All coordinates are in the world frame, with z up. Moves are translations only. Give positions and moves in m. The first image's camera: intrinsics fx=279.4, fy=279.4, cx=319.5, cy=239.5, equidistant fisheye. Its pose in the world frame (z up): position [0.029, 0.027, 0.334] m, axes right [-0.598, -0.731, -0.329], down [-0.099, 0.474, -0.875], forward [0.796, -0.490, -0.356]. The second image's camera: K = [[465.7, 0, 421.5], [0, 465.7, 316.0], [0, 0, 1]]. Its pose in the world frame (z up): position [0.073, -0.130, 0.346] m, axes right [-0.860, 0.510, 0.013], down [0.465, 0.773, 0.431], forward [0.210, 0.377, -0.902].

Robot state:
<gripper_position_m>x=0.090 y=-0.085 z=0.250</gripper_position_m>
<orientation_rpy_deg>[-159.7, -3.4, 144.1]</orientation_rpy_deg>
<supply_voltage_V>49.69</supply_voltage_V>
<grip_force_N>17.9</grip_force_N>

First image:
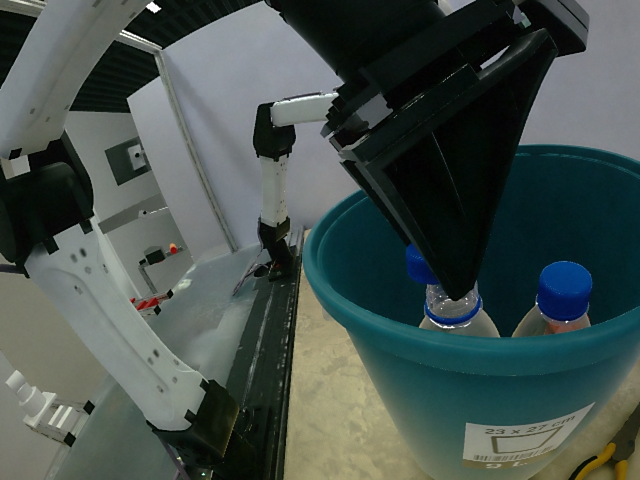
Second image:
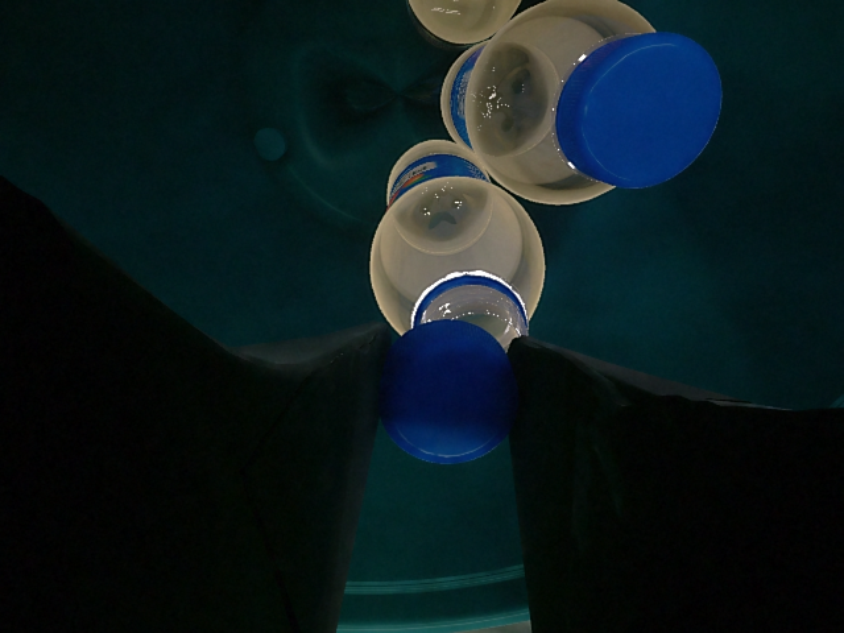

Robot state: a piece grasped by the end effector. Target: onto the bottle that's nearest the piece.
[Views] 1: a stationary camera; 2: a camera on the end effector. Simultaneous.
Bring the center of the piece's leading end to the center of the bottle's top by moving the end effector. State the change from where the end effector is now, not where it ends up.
x=-0.008 y=0.001 z=-0.006
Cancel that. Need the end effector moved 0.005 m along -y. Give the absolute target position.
x=0.090 y=-0.090 z=0.250
